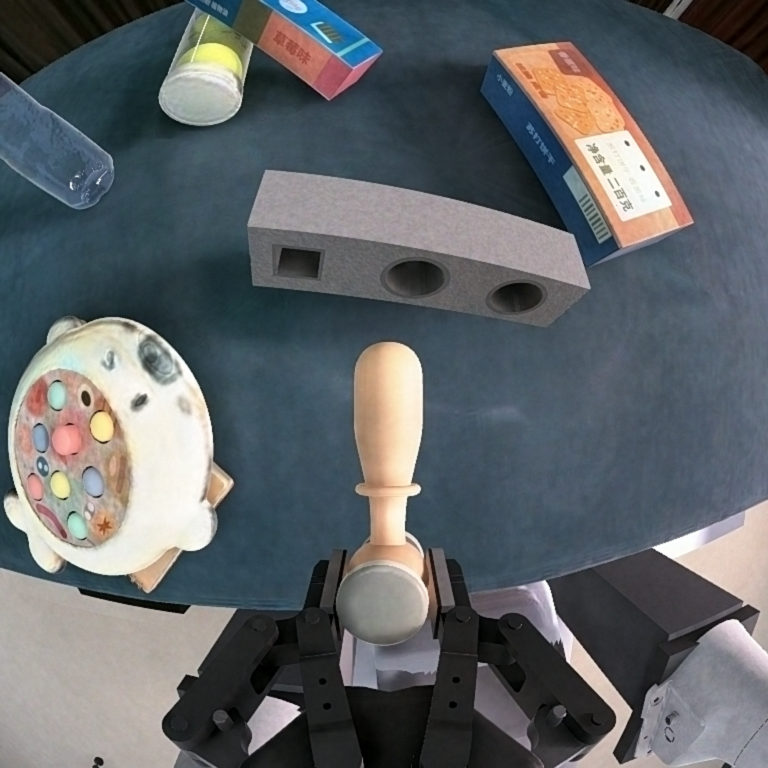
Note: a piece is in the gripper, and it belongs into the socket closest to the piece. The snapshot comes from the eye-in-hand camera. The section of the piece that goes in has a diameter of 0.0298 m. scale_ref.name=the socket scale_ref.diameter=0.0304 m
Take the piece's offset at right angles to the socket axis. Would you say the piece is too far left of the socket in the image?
Yes

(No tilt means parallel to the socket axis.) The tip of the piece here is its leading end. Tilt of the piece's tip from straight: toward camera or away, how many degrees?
Toward, 12°

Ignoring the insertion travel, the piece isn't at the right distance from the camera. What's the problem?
It's too close to the camera.
